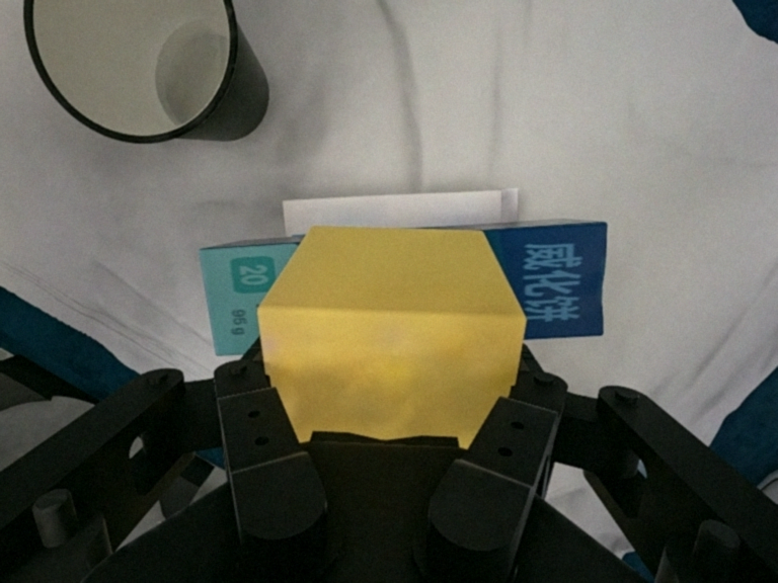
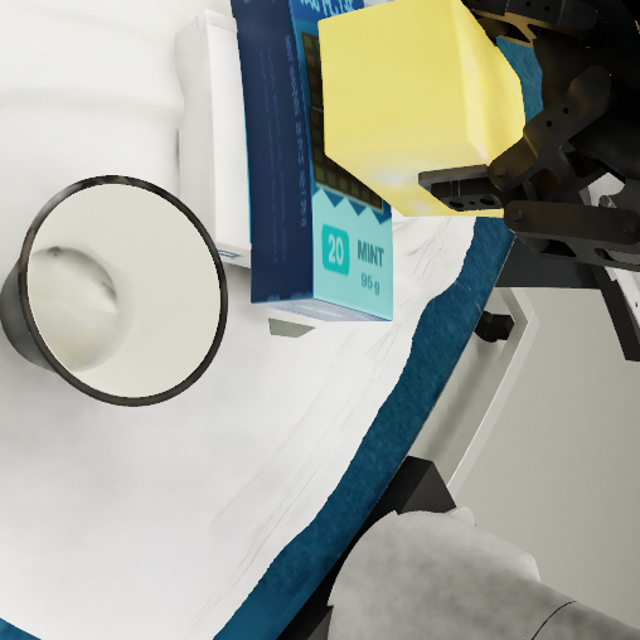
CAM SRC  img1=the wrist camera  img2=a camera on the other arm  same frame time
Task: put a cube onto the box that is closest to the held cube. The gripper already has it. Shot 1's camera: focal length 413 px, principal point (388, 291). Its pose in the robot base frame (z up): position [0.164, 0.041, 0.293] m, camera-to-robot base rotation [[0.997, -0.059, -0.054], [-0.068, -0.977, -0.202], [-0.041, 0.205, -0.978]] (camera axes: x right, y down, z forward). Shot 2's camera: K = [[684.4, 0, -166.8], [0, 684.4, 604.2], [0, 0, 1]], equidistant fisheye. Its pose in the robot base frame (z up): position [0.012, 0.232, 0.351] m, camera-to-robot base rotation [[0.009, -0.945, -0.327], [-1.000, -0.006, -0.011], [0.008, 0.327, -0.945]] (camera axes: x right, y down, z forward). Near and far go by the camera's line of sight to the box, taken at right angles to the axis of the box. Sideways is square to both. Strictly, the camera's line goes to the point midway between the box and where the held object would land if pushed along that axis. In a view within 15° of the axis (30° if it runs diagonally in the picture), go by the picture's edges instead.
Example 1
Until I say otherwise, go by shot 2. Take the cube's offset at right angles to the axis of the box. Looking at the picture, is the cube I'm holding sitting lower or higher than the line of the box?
lower
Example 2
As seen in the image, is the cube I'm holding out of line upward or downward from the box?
downward
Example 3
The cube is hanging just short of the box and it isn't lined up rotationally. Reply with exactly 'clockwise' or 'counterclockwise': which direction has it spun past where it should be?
clockwise
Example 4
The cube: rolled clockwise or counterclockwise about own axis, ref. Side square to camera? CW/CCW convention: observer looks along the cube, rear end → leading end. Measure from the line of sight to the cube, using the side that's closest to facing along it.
clockwise
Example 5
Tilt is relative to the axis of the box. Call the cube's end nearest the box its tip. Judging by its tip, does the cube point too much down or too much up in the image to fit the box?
up
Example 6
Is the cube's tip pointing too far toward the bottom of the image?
No
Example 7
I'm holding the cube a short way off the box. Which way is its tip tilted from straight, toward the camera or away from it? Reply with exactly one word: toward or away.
toward
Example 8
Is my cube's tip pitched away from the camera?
No.
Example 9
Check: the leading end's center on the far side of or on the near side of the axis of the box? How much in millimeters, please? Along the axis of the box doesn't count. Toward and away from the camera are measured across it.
0.2 mm to the far side
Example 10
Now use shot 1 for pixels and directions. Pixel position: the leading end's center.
(394, 303)
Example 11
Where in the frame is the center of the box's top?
(401, 293)
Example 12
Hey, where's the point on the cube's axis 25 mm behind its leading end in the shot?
(392, 333)
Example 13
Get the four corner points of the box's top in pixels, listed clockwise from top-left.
(196, 248), (609, 221), (604, 337), (214, 357)
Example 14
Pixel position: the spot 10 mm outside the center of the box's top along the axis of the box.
(400, 297)
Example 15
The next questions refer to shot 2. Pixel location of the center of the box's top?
(347, 118)
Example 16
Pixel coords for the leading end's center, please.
(365, 120)
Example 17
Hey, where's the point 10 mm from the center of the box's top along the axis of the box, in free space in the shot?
(360, 113)
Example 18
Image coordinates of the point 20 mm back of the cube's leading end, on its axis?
(401, 115)
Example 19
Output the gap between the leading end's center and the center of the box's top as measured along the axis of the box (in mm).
10.7
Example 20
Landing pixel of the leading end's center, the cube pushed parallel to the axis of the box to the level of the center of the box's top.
(351, 125)
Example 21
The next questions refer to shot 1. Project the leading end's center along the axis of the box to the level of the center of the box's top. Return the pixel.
(394, 297)
